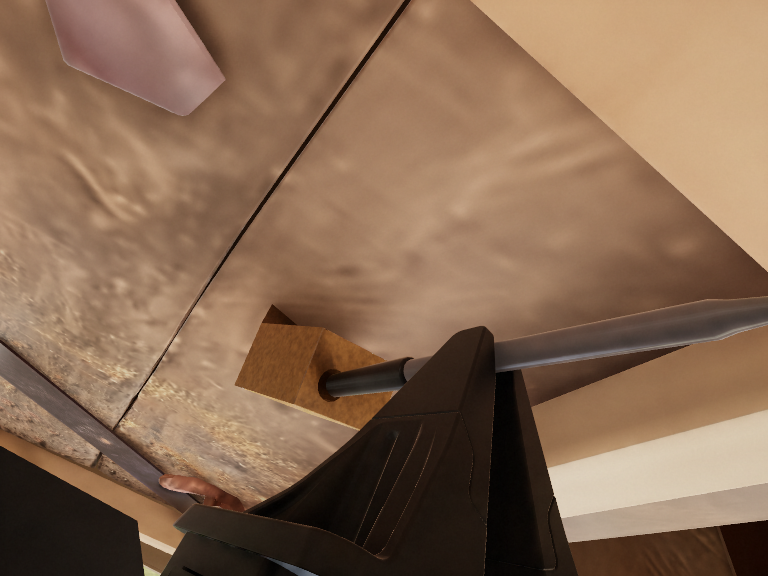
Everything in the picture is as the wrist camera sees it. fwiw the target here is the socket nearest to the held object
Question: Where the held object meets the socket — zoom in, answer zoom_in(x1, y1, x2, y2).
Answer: zoom_in(300, 330, 400, 430)
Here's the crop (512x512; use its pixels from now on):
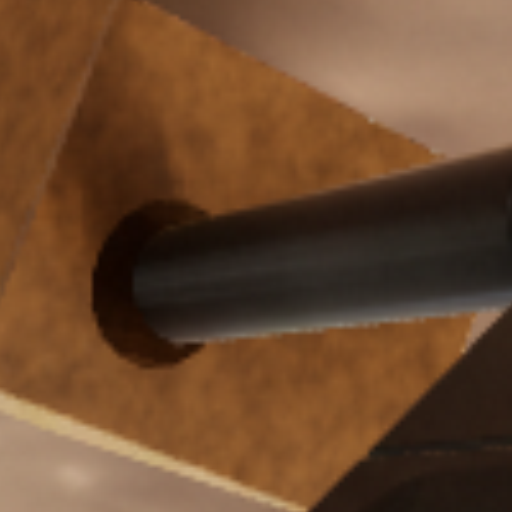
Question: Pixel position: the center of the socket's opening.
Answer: (163, 283)
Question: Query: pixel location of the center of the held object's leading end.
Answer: (170, 286)
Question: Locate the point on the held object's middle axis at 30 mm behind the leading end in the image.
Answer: (434, 240)
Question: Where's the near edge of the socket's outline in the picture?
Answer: (93, 266)
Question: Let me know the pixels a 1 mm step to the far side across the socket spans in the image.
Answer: 11.4
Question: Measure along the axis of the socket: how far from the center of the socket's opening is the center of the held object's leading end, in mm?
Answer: 2 mm
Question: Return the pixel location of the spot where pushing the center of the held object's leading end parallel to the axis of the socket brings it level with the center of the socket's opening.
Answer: (158, 283)
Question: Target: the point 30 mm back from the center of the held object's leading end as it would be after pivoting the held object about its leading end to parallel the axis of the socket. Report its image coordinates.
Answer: (437, 349)
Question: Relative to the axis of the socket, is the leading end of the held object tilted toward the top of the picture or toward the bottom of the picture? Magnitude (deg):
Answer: Down, 12°
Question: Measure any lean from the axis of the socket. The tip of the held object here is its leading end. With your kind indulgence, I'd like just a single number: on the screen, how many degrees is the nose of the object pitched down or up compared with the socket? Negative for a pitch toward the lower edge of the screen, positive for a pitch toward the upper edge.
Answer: -12°
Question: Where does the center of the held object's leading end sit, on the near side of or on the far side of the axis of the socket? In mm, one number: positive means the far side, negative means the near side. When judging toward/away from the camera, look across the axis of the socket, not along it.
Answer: 0
